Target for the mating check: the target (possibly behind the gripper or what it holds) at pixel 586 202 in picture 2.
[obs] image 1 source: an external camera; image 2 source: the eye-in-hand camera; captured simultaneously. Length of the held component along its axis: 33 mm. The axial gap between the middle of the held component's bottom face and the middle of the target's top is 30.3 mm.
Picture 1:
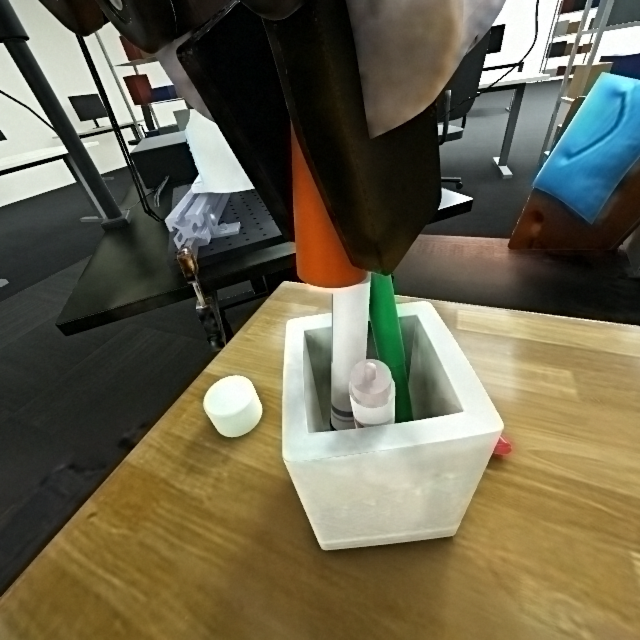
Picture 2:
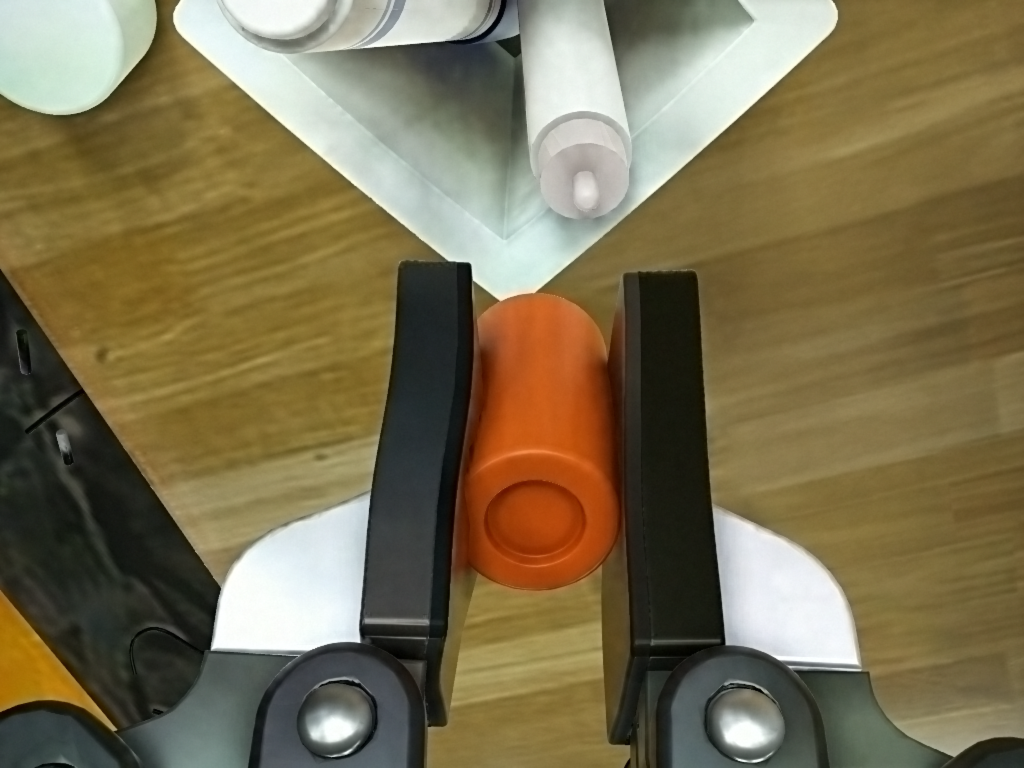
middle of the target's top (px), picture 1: x=369, y=364
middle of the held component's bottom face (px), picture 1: x=332, y=272
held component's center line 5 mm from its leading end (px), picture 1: x=332, y=251
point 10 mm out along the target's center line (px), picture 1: x=369, y=339
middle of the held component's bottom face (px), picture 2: x=534, y=358
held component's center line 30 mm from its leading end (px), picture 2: x=534, y=505
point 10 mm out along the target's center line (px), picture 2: x=588, y=239
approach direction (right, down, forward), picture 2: [0.03, -0.58, 0.81]
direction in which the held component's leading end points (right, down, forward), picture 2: [0.02, -0.45, 0.89]
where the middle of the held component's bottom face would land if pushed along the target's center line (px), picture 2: x=537, y=230
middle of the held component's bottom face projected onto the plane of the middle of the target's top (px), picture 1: x=343, y=363
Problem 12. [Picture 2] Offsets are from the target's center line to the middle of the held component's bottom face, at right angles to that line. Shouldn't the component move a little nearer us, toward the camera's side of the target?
Yes
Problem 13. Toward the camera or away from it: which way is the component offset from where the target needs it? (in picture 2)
Away
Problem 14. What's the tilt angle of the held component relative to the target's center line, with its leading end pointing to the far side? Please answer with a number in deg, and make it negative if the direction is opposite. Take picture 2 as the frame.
9
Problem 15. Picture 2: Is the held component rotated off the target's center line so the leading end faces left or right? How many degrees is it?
left, 1°
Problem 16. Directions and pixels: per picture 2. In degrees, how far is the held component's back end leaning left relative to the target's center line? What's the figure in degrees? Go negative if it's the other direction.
-1
